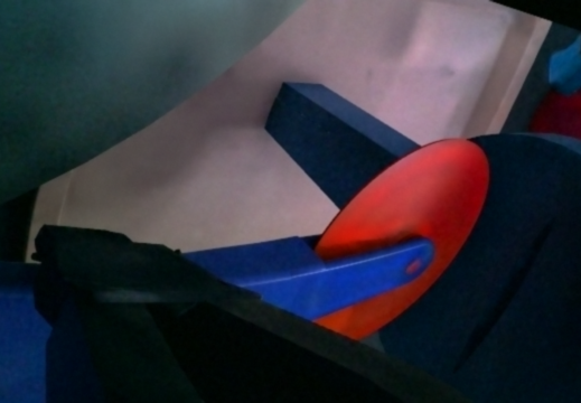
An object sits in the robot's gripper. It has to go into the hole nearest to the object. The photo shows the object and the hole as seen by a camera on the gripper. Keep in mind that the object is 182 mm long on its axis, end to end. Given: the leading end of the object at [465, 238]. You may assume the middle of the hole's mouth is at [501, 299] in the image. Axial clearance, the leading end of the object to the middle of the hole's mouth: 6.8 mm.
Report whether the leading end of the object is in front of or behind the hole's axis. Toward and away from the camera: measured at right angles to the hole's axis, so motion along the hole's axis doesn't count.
Behind

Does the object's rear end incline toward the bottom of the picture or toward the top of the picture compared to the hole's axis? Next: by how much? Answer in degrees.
Up, 3.1°

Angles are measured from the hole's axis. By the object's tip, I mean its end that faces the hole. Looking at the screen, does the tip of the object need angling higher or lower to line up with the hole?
Higher

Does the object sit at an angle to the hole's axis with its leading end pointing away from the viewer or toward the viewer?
Toward

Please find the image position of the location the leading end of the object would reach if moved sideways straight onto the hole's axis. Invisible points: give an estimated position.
[488, 304]

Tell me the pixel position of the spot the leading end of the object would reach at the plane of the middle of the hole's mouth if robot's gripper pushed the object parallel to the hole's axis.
[478, 235]

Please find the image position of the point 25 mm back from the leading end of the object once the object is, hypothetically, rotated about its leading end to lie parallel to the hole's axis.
[411, 250]
